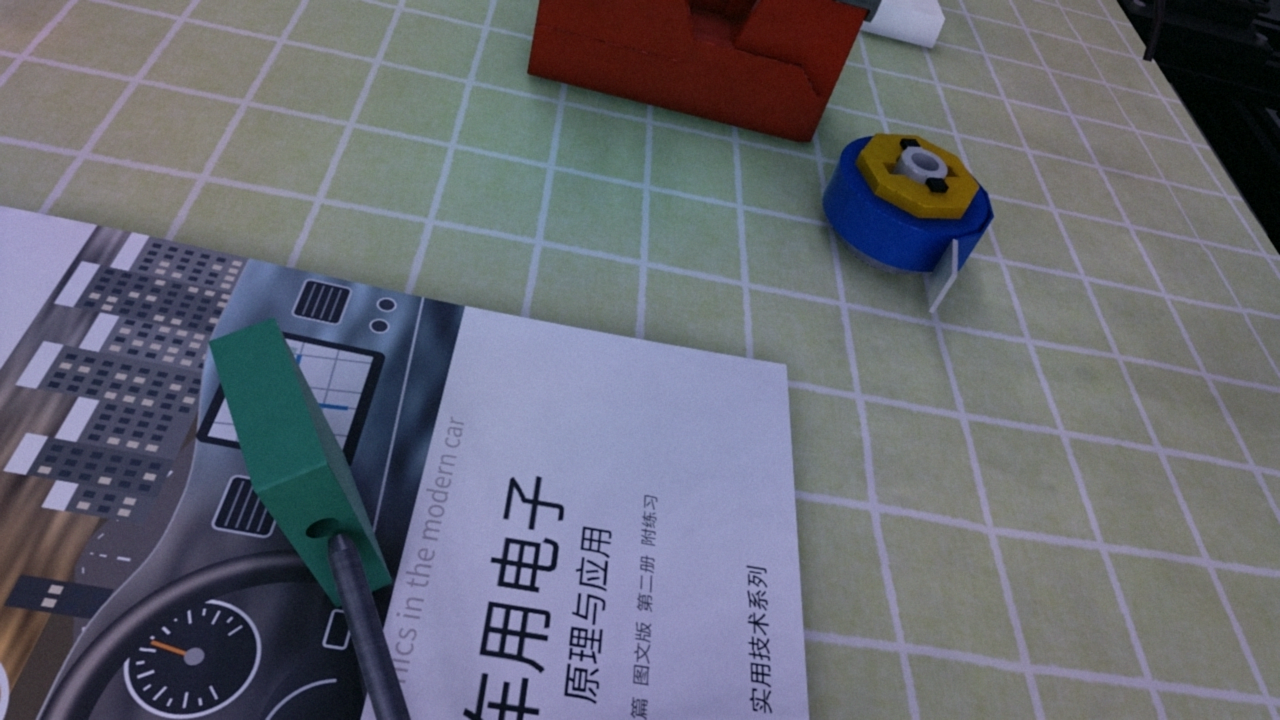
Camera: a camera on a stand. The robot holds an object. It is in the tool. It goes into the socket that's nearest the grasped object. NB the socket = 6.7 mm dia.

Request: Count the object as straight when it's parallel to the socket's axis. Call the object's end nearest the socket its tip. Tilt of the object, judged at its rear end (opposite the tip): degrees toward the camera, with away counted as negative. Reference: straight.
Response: -14°

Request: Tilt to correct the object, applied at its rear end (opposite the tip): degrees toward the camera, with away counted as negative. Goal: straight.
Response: 14°

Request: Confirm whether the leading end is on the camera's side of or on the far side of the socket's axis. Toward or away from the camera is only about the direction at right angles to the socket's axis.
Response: Far side

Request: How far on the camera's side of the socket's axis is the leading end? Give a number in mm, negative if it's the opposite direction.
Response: -2.1
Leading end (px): (337, 537)
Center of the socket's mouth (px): (322, 528)
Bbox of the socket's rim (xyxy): [305, 517, 339, 538]
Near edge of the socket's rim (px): (319, 519)
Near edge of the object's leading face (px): (336, 534)
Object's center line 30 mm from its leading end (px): (382, 681)
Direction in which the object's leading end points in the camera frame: [-0.39, -0.86, 0.34]
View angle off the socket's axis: 59°
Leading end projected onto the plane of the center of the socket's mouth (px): (334, 529)
